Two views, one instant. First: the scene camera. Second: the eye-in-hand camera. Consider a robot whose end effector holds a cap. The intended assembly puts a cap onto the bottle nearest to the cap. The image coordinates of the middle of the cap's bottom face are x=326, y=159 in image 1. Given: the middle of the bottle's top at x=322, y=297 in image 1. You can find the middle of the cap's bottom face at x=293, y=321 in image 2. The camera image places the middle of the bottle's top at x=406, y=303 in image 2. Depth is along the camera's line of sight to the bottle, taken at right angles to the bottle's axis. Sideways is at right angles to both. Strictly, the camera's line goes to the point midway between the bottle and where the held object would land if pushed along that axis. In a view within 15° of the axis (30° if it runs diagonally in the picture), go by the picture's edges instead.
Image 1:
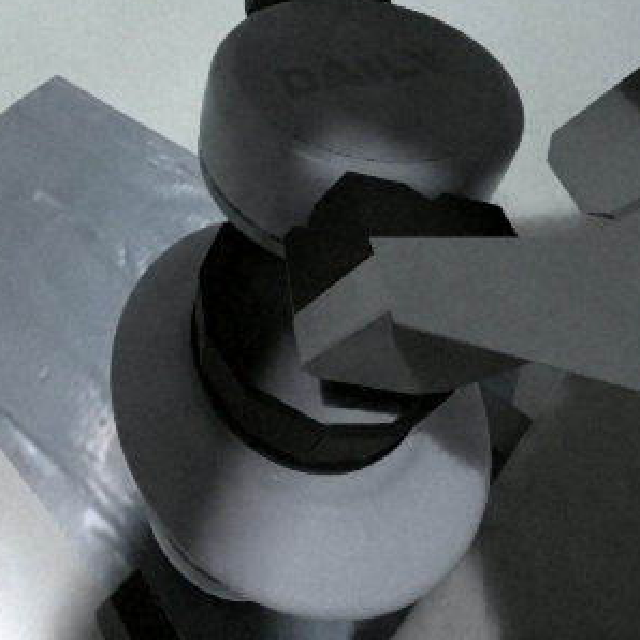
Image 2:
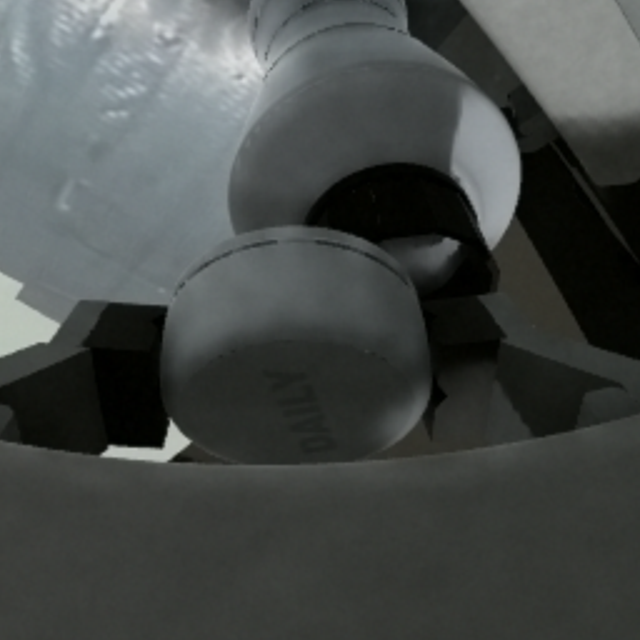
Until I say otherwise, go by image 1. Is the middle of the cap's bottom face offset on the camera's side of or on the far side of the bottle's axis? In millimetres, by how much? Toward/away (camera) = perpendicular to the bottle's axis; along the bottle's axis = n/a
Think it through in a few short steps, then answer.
Image 1: leading end at x=326, y=159, bottle at x=322, y=297
Image 2: leading end at x=293, y=321, bottle at x=406, y=303
Let g be the gap along the axis, d the offset away from image 1's camera, and s the offset to the right in image 1
s ≈ -6.7 mm
In image 1 it looks 19.0 mm out along the axis: 0.48 g + 0.87 d + 0.08 s = 19.0
In image 2 it looks -1.7 mm out along the axis: 0.73 g - 0.48 d - 0.49 s = -1.7
Solving: g = 5.8 mm, d = 19.2 mm
Final answer: far side, 19.2 mm
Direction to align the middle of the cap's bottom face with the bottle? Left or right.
right
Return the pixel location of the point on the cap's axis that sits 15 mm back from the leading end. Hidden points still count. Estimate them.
x=351, y=88
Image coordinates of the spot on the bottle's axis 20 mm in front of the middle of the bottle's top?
x=363, y=219
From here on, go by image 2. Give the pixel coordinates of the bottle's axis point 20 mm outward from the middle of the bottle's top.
x=430, y=391
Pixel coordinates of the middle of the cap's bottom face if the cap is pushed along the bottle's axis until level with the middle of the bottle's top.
x=292, y=296
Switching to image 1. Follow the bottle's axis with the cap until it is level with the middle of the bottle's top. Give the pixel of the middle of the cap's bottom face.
x=318, y=181
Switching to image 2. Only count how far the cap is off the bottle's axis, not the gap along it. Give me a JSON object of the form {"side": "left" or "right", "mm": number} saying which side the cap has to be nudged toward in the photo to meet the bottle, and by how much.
{"side": "right", "mm": 19.2}
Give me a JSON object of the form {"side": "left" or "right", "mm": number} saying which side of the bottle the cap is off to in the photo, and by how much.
{"side": "left", "mm": 19.2}
